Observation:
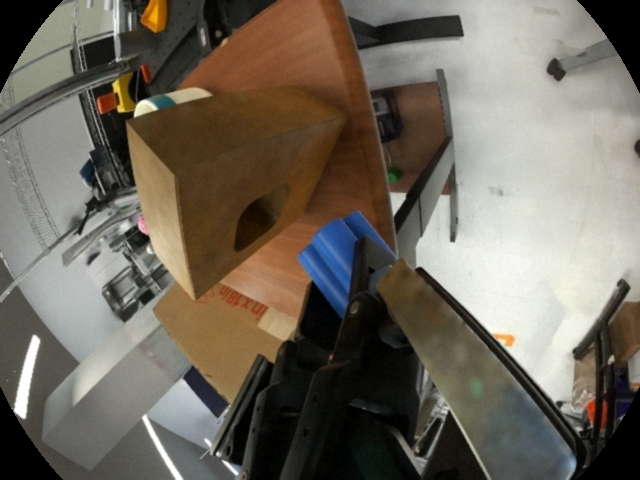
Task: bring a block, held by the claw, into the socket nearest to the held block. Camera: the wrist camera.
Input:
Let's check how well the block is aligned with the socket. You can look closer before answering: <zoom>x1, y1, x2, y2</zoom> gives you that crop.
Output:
<zoom>190, 120, 380, 310</zoom>
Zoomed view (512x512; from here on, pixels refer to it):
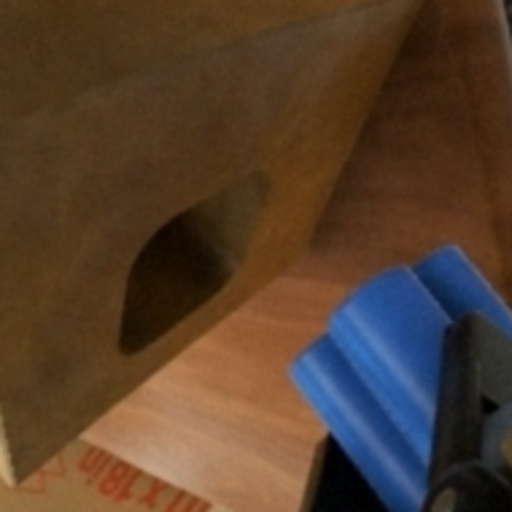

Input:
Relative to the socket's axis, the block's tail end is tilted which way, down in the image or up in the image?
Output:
Down

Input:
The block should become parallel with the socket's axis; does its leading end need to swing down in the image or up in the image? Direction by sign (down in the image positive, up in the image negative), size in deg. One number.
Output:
13

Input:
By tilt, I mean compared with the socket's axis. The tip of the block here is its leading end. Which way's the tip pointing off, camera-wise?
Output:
Away from the camera.

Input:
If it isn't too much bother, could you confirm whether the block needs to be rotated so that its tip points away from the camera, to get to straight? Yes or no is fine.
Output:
No

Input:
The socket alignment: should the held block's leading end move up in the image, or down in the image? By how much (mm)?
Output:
Down, 16 mm

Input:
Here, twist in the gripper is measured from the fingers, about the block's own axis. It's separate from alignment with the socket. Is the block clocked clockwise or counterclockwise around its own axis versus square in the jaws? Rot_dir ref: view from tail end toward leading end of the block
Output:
Counterclockwise

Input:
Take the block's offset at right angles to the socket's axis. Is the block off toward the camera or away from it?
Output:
away

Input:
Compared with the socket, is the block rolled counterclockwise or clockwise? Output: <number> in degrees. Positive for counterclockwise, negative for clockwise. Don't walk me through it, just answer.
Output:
-5

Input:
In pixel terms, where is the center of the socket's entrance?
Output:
[194, 264]

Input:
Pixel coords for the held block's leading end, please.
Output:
[372, 309]

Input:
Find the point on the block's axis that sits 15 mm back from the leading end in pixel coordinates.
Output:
[418, 368]

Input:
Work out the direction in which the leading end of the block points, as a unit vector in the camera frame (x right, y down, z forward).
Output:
[-0.59, -0.78, 0.22]

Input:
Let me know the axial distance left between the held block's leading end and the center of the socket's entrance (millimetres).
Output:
34 mm

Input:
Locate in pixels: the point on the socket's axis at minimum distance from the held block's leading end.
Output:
[318, 370]

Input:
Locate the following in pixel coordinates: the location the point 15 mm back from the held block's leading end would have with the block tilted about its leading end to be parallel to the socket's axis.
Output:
[431, 357]

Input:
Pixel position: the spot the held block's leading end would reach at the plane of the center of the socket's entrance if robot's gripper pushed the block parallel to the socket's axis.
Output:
[249, 209]
